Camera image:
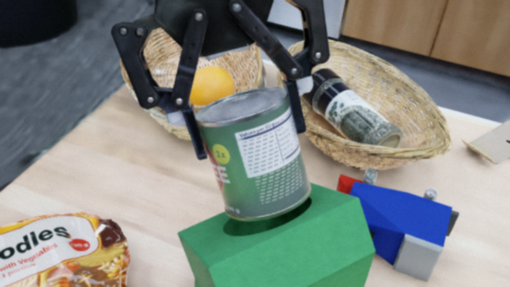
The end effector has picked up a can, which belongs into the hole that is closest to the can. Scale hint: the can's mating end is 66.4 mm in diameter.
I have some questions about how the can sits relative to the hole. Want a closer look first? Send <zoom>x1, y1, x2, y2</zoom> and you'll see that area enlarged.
<zoom>200, 70, 410, 280</zoom>
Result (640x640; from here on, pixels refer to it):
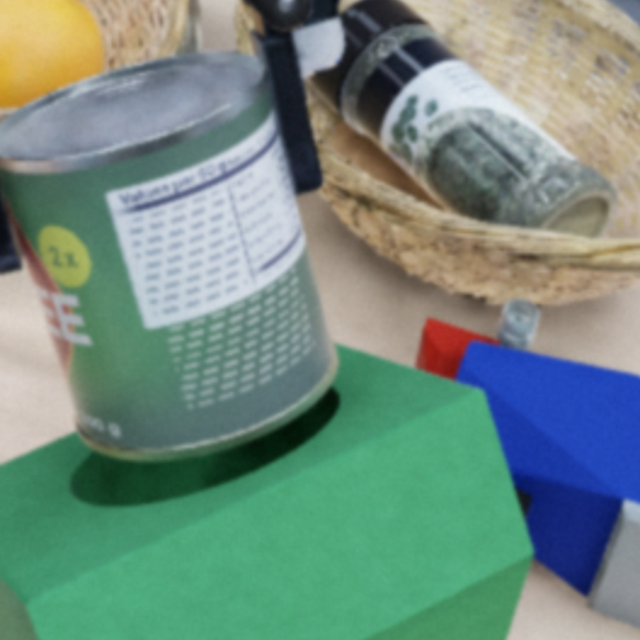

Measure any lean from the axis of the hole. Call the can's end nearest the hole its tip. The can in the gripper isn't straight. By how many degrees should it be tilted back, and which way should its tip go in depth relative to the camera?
9°, tip toward the camera

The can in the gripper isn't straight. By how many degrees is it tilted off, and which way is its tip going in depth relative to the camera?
9°, tip away from the camera

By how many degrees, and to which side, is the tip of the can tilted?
3° to the left

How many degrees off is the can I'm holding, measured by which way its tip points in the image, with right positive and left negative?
-3°
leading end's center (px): (206, 390)
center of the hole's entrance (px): (203, 439)
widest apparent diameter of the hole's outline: 284 px
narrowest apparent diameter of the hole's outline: 89 px
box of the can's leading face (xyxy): [76, 327, 337, 462]
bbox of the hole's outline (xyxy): [69, 379, 339, 506]
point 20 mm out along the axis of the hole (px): (177, 364)
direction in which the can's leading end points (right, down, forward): [0.26, 0.91, 0.33]
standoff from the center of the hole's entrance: 10.6 mm
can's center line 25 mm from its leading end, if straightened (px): (173, 296)
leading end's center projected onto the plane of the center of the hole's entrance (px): (220, 429)
